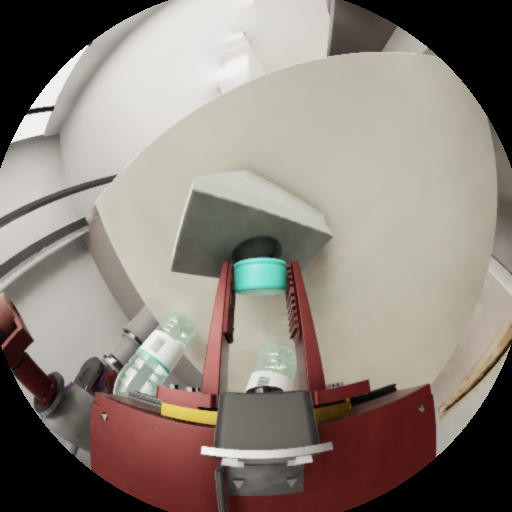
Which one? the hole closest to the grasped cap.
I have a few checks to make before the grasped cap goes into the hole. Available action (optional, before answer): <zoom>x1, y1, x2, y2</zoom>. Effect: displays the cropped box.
<zoom>200, 230, 300, 330</zoom>
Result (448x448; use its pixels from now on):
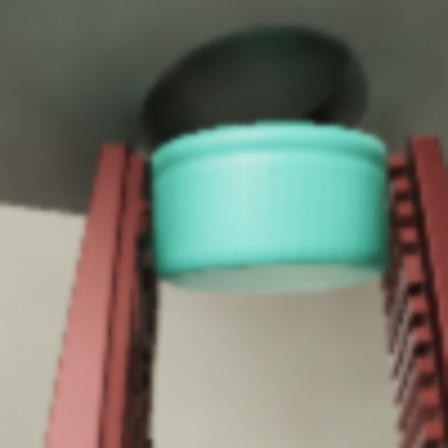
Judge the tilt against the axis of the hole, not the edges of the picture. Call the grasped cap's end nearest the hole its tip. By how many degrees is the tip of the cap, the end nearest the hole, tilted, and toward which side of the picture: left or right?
14.2° to the right
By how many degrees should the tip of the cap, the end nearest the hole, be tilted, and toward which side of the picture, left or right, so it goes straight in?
14.2° to the left
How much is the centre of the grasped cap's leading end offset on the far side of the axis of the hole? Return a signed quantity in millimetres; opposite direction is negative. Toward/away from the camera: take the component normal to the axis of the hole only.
-0.5
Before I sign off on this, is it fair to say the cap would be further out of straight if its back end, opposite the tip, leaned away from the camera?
Yes
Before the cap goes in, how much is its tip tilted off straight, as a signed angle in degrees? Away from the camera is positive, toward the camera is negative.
-21.1°
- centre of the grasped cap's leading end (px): (269, 160)
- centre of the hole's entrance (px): (256, 116)
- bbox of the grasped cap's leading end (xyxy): [152, 123, 386, 188]
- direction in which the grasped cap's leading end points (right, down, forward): [-0.03, -0.95, 0.32]
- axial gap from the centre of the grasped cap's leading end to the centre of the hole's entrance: 9.1 mm
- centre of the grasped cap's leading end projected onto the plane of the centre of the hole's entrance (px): (255, 114)
